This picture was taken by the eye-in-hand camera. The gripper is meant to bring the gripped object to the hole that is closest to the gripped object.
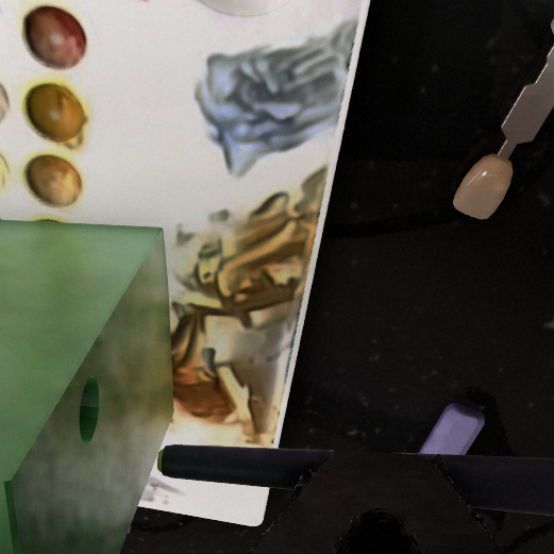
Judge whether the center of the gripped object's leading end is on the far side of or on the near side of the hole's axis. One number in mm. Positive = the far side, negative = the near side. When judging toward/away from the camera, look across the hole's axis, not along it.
7.5

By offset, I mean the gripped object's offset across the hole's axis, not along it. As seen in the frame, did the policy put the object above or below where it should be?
Below

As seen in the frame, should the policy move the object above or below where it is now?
Above

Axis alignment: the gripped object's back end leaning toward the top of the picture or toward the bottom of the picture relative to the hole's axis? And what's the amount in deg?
0°

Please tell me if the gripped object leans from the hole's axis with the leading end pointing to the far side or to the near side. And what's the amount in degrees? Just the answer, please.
Far side, 1°

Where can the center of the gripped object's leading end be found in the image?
(159, 460)

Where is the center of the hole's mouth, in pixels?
(89, 410)

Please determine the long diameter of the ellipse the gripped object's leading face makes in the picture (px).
32 px

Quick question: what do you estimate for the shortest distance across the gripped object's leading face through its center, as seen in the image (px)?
7 px

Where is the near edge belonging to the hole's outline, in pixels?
(79, 408)

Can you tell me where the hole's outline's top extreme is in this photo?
(92, 376)

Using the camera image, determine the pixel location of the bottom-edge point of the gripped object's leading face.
(157, 476)

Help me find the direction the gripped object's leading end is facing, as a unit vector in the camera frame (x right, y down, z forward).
[-1.00, -0.05, 0.07]

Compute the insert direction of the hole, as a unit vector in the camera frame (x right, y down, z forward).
[-1.00, -0.05, 0.06]

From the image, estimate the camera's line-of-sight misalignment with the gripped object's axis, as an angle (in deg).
78°

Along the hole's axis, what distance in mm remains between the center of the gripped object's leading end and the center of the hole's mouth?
9.1 mm

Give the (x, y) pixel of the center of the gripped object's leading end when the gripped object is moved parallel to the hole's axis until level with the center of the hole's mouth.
(99, 456)

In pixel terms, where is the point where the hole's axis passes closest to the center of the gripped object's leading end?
(152, 413)
